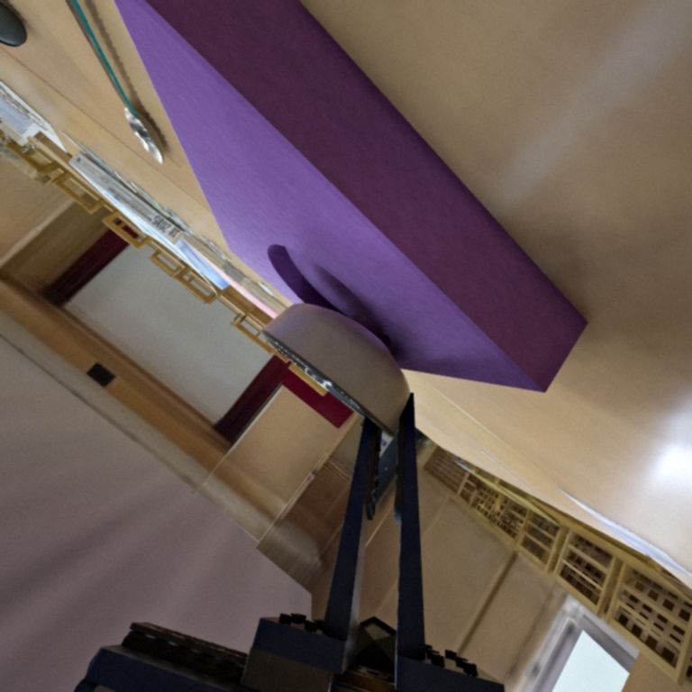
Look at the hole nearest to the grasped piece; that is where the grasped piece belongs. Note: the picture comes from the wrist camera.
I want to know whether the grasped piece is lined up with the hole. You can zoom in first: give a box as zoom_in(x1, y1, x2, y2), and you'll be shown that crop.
zoom_in(230, 170, 550, 490)
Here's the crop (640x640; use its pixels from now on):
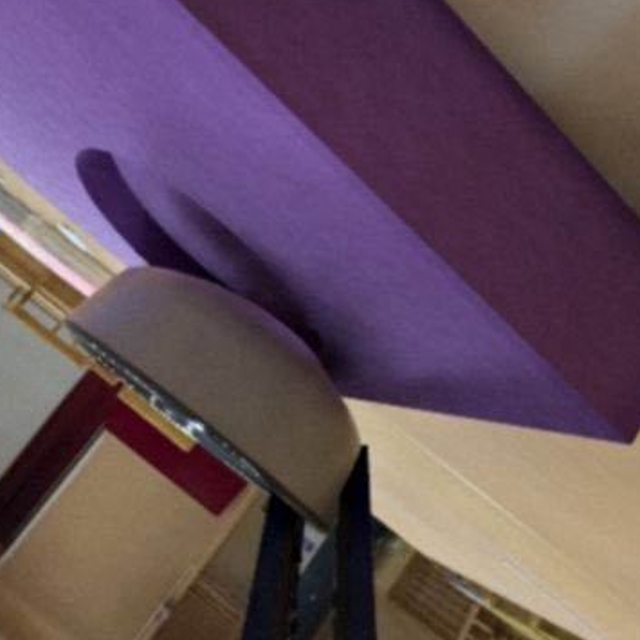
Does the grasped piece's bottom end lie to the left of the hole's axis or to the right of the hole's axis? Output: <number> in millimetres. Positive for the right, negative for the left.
25.7
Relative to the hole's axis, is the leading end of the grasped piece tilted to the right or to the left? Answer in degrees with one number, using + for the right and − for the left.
0
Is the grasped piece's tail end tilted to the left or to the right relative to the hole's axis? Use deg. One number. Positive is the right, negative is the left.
0
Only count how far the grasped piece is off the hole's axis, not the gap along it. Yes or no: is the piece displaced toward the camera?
No
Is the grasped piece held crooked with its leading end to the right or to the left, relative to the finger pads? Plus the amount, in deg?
right, 32 deg
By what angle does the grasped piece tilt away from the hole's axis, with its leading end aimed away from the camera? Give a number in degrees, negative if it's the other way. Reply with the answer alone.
1
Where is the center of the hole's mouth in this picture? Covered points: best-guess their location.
(197, 269)
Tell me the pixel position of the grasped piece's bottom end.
(261, 334)
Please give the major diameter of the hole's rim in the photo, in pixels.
318 px
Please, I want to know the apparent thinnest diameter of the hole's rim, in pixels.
80 px
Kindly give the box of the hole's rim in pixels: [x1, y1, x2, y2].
[75, 148, 323, 364]
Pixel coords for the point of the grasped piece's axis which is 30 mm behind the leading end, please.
(196, 416)
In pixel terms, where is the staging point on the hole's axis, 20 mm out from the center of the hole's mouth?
(151, 324)
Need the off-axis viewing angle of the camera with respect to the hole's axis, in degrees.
76 deg
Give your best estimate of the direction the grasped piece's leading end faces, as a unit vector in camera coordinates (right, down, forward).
[0.61, -0.77, 0.19]
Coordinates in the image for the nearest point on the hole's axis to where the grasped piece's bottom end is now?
(193, 273)
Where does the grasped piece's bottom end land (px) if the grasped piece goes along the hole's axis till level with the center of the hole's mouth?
(265, 330)
